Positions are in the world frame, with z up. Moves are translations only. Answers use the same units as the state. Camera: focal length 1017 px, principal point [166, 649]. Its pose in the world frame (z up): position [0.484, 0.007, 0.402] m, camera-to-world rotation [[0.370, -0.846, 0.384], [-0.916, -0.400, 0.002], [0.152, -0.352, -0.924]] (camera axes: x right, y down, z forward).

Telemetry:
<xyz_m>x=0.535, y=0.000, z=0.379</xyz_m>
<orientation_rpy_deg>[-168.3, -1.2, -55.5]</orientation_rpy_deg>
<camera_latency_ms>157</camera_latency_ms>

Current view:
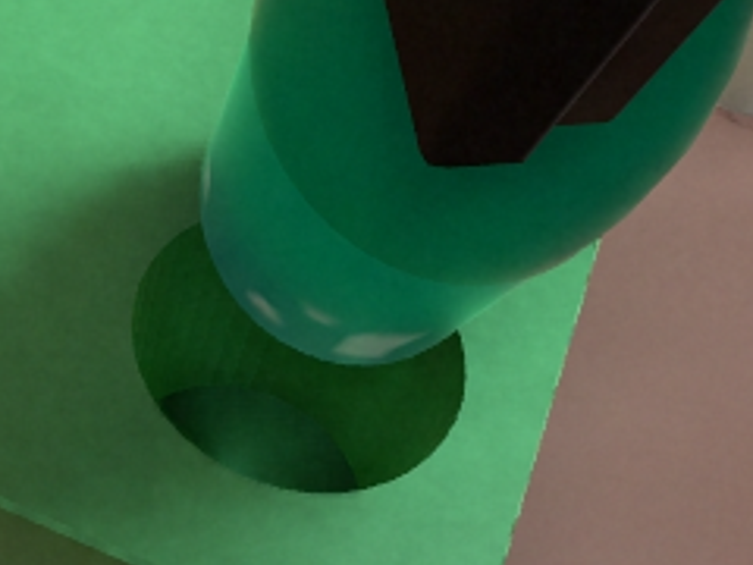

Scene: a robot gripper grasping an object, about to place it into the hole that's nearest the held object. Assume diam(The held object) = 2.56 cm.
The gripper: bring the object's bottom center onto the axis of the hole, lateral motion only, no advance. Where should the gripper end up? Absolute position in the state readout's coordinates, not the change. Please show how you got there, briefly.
Now at x=0.535, y=0.000, z=0.379
Move by x=-0.009, y=-0.001, z=0.000
x: 0.535 - 0.009 = 0.526
y: 0.000 - 0.001 = -0.001
z: 0.379 + 0.000 = 0.379
Answer: x=0.526, y=-0.001, z=0.379
